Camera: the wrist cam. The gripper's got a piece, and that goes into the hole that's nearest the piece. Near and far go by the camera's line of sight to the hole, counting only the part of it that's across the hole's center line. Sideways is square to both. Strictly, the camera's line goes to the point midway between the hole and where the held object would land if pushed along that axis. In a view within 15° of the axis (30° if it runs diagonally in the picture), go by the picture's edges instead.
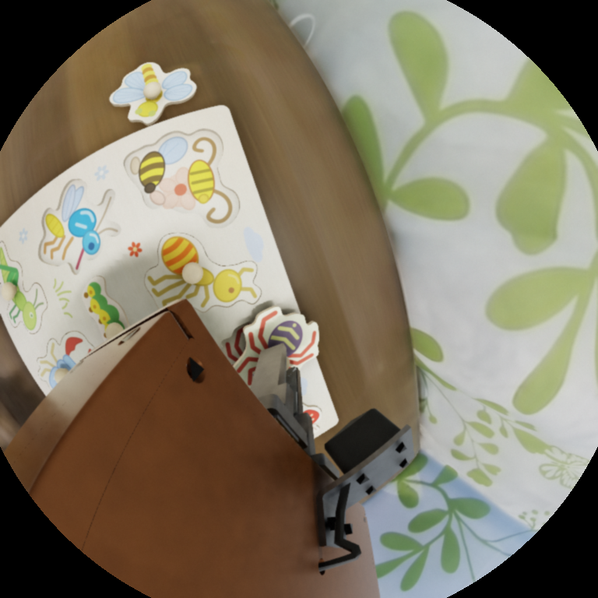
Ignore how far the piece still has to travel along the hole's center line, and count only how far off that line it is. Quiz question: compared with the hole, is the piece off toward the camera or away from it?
Toward it

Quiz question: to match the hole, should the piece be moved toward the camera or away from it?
Away from it

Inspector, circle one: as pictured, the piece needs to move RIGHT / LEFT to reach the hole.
Left

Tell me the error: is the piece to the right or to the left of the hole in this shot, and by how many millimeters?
To the right, 17.6 millimeters
